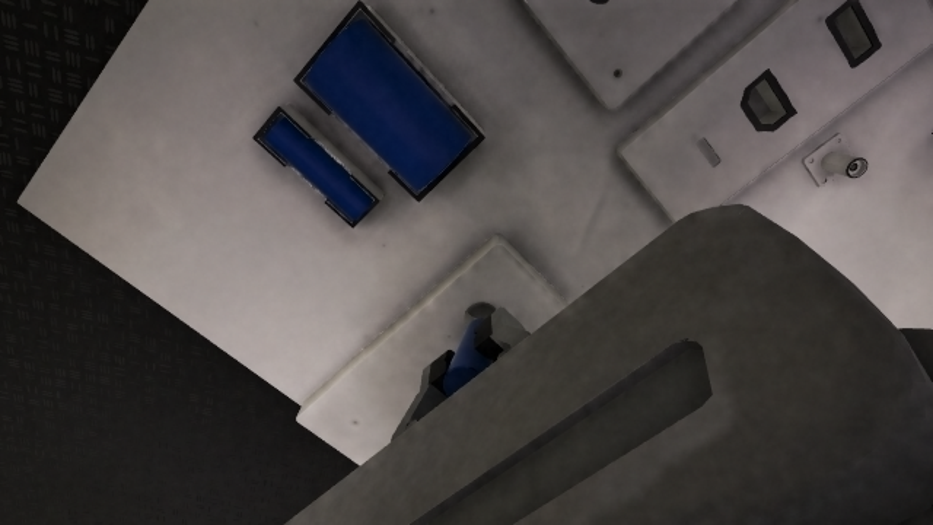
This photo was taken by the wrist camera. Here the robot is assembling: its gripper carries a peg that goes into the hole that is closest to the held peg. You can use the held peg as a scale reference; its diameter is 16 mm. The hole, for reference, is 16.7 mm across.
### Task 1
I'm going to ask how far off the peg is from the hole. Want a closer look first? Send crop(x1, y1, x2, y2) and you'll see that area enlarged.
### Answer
crop(350, 250, 550, 450)
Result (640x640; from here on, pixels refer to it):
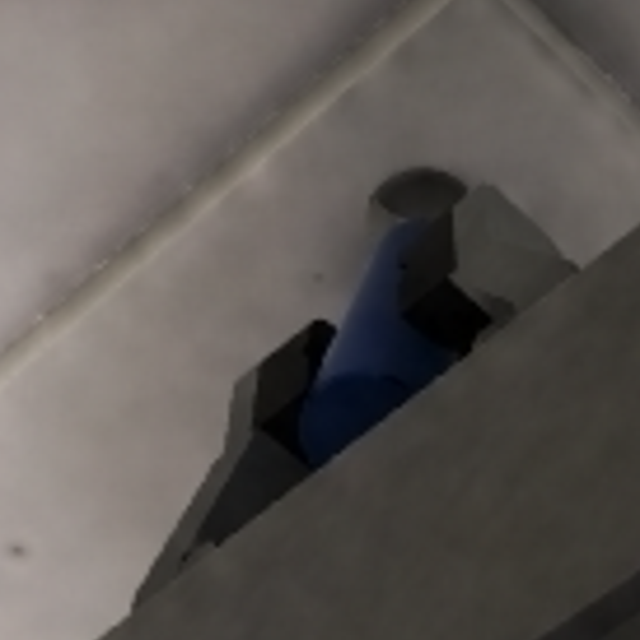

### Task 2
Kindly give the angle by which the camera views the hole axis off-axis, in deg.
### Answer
31

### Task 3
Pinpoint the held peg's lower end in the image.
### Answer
x=426, y=269

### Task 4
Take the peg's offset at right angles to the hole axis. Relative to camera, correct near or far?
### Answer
Near

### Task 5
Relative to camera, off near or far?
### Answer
Far

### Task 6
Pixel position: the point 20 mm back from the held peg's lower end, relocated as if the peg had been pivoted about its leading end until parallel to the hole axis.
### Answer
x=430, y=351

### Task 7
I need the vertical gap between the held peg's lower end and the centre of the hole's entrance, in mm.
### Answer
11

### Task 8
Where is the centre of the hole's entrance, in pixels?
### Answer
x=422, y=217

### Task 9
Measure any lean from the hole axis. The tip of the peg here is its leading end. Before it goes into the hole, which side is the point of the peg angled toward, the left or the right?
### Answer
It's angled toward the right.

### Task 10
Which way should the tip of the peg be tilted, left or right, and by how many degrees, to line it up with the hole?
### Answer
Left, 9 degrees

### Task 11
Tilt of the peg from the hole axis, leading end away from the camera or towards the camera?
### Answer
away

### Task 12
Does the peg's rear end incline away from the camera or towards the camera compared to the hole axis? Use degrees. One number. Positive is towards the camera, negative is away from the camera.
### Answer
10

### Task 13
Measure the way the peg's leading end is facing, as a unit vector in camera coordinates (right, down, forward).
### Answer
[0.17, -0.23, 0.96]

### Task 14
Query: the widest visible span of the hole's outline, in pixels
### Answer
111

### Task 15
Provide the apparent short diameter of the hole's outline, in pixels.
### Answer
95

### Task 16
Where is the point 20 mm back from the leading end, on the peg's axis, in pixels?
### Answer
x=405, y=327

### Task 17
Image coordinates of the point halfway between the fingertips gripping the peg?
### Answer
x=399, y=307

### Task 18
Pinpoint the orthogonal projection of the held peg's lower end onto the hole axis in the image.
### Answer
x=424, y=258

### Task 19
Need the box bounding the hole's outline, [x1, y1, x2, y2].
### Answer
[367, 169, 477, 264]

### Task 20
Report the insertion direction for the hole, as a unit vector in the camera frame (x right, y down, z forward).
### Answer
[0.01, -0.40, 0.92]

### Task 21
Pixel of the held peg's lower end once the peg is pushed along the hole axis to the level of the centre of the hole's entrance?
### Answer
x=424, y=227

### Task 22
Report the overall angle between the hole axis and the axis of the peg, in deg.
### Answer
14
